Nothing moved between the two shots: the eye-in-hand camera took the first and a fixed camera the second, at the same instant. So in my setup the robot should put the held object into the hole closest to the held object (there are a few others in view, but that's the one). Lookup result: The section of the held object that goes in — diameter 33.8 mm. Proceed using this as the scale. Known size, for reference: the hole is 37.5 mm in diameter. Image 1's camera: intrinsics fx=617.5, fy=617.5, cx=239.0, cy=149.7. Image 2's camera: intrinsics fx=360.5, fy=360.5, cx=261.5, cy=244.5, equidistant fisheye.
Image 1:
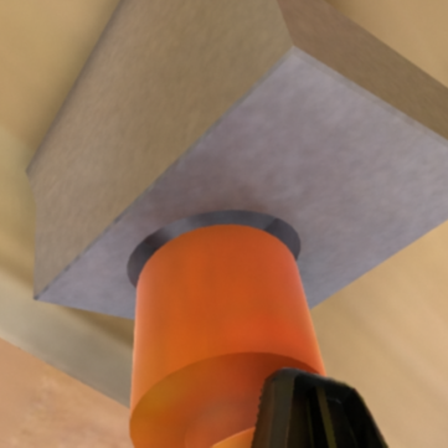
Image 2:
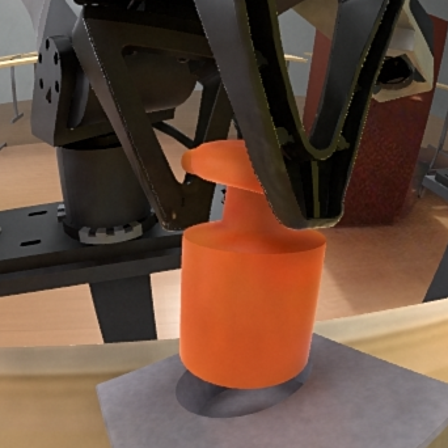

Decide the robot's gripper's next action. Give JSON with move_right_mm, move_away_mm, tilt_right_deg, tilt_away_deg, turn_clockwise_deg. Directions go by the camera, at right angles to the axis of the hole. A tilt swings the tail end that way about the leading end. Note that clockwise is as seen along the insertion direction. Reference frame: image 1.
{"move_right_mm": 0.3, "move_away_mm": 2.1, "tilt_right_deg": 0, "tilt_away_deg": 16, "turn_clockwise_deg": 0}
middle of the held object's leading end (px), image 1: (218, 287)
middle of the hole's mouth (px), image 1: (215, 261)
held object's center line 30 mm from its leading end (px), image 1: (241, 420)
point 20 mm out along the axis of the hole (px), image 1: (232, 350)
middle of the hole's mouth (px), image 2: (242, 373)
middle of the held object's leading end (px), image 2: (244, 349)
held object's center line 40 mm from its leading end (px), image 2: (250, 192)
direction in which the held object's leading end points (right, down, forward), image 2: [-0.05, 0.97, 0.26]
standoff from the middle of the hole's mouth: 7 mm
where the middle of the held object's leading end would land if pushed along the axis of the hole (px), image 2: (250, 372)
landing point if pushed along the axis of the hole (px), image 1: (213, 257)
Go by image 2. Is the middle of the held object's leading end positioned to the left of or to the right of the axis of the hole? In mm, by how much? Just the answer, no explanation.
right, 2 mm
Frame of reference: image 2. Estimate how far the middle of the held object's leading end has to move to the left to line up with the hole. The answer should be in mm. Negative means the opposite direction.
2
